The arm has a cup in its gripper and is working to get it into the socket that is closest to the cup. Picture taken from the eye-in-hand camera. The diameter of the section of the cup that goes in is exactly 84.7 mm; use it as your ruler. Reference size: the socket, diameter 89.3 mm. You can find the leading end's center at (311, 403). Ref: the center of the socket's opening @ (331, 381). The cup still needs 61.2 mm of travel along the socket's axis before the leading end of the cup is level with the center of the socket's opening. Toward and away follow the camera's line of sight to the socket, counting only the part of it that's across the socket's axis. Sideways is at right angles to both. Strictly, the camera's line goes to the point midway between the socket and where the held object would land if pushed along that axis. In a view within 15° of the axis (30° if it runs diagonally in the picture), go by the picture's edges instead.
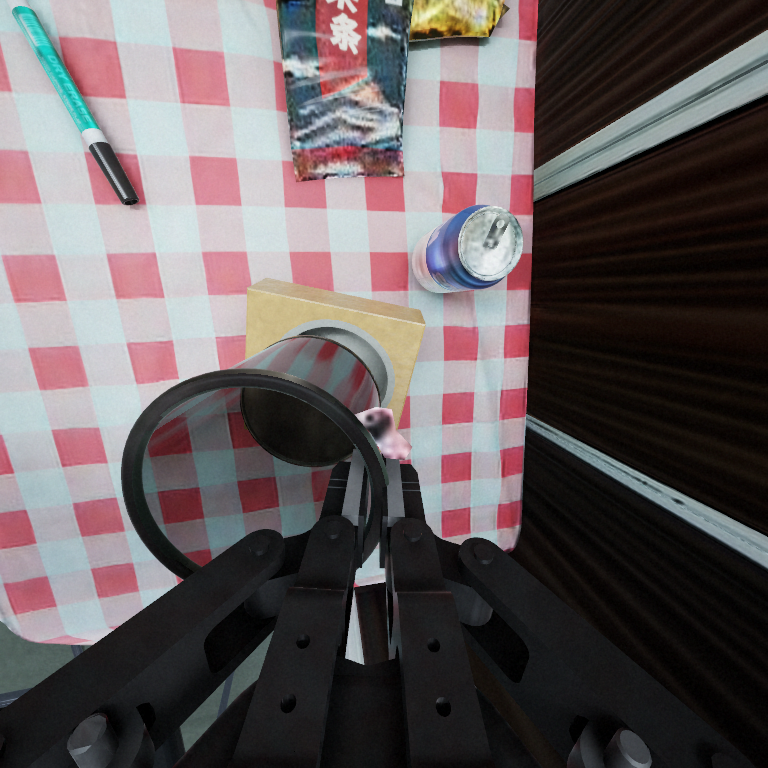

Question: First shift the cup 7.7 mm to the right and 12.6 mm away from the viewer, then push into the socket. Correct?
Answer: Not yet. Swing the cup's tail end 4° to the right and 10° away from the viewer, pivoting on its leading end. Then make that move, and slide it straight in.
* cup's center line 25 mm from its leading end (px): (302, 419)
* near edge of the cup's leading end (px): (334, 339)
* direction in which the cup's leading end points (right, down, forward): [0.00, -0.28, 0.96]
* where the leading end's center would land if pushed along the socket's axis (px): (327, 364)
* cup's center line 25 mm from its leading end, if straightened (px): (302, 426)
